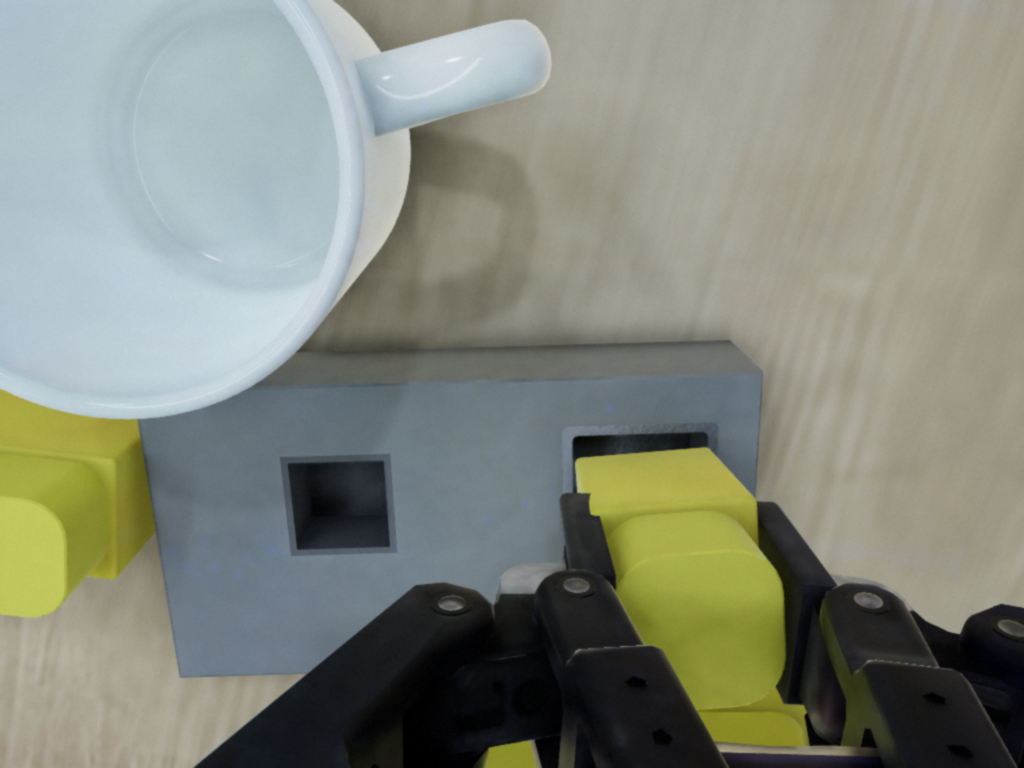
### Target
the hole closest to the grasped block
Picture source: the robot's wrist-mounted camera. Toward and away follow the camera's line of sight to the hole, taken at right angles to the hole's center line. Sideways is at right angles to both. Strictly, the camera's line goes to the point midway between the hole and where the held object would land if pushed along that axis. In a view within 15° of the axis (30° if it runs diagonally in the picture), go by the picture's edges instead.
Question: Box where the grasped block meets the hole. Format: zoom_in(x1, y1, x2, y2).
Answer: zoom_in(350, 310, 790, 750)
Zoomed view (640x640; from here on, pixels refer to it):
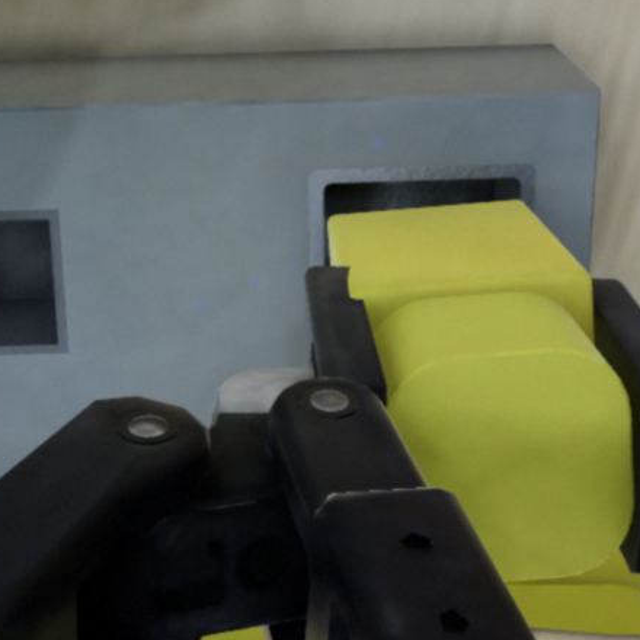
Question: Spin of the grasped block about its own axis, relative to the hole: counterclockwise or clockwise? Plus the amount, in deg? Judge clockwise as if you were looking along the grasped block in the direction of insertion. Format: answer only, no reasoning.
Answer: Counterclockwise, 3°
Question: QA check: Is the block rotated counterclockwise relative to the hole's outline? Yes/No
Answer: Yes
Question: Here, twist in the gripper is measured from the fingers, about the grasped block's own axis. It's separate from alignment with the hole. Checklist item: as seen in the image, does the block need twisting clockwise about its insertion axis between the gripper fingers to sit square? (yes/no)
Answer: Yes
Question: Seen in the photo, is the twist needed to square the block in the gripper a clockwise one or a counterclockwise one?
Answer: It's a clockwise twist.
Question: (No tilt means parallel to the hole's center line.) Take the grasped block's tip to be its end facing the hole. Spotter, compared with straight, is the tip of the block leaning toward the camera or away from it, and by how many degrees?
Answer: Away from the camera, 7°
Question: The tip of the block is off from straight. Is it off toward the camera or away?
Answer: away
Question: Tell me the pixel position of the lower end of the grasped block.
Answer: [431, 301]
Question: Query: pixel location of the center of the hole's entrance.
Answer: [420, 271]
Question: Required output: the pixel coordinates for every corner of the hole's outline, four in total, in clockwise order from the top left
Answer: [323, 183], [521, 177], [513, 355], [324, 361]
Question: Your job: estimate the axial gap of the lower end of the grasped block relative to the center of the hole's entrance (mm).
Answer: 10.2 mm
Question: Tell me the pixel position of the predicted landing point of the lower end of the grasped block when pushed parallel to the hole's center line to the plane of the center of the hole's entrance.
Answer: [421, 274]
